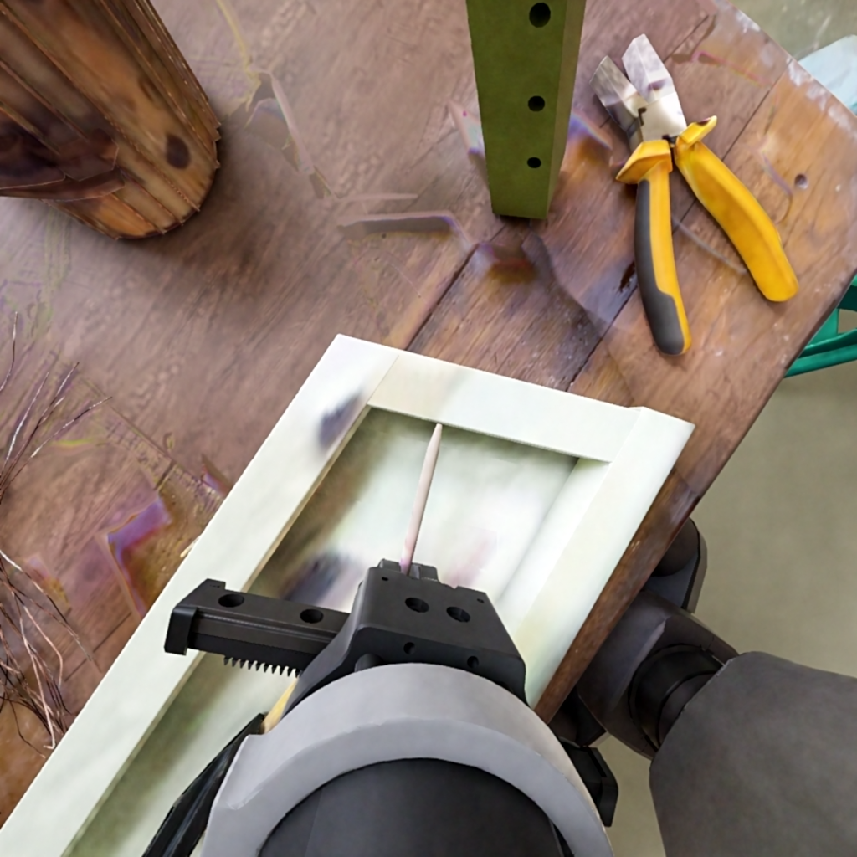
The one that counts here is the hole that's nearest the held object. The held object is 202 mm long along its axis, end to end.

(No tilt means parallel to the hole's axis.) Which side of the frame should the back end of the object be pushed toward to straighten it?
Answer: Left

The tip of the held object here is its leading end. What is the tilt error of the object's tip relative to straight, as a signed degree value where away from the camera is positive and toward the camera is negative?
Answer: -4°

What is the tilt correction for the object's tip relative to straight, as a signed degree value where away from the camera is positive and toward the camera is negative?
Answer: +4°

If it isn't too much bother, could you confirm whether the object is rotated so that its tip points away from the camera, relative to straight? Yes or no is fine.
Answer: No

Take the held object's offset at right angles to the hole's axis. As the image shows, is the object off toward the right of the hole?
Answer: No

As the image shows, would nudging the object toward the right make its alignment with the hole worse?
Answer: No

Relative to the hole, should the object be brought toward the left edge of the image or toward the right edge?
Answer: It should be brought toward the right edge.
